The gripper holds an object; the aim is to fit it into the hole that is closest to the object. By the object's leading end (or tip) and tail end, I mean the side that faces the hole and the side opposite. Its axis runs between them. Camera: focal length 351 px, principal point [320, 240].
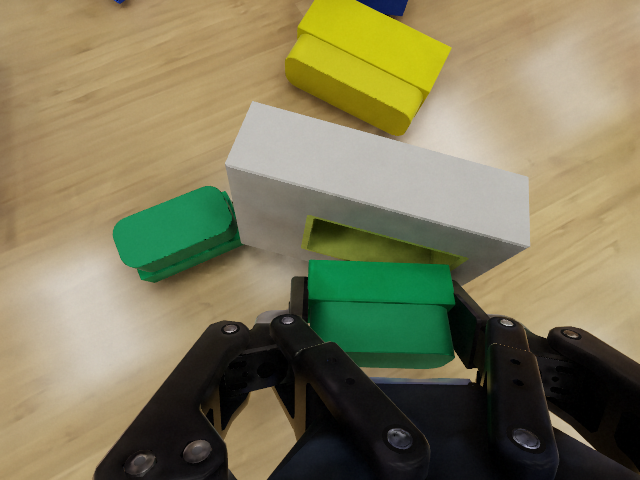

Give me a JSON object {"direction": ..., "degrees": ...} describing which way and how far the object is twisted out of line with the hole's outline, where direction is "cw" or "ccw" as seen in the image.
{"direction": "ccw", "degrees": 6}
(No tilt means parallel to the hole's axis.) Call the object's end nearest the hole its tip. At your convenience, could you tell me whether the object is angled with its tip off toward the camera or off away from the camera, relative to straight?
Away
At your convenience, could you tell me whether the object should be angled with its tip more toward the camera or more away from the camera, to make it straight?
Toward
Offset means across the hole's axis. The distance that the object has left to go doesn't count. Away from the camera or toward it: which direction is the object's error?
Away from the camera.
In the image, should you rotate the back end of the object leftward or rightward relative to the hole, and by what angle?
Leftward, 13°
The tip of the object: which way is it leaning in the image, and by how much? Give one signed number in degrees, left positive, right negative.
13°
